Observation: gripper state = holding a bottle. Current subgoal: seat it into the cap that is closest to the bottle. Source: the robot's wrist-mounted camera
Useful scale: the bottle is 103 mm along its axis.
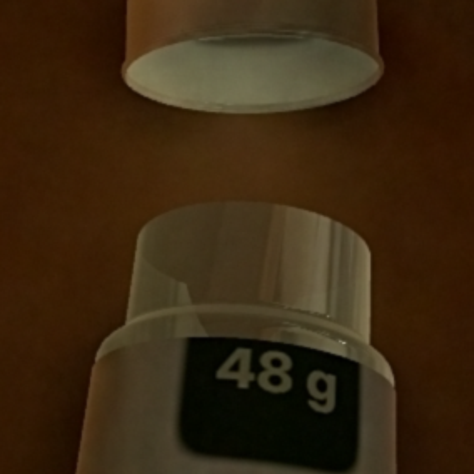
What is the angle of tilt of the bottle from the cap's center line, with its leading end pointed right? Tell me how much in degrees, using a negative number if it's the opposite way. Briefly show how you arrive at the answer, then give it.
Leading end at (253, 254)
30 mm back along its center line: (238, 453)
If it were straight, that would be at (256, 459)
The difference has a component of 18.2 px left
At about 7.03 px/mm, that's 18.2 / 7.03 = 2.6 mm
Its tail end leans asin(2.6 / 30) = 5° that way, so its leading end points right
Answer: 5
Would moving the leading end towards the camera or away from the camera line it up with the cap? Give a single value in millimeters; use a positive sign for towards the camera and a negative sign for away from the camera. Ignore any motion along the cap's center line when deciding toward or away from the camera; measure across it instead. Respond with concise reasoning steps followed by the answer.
Leading end at (253, 254), cap at (252, 76)
Gap along the axis ≈ 26.8 mm
Pushed straight in, it lands at (250, 87)
Its miss has a component of 11.2 px away from the camera
Scale that way ≈ 1.93 px/mm
Offset = 11.2 / 1.93 = 5.8 mm
Answer: 5.8
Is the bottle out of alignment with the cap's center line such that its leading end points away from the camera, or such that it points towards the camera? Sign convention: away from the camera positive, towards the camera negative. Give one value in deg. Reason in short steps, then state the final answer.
If it were straight, the bottle would be seen about 82° from end-on
It's seen about 66° from end-on
Its tail end leans 82 - 66 = 16° towards the camera, so its leading end points away from the camera
Answer: 16
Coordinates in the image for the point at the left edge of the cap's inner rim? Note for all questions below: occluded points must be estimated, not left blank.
(125, 78)
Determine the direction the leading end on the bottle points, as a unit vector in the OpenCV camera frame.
[0.08, -0.85, 0.52]
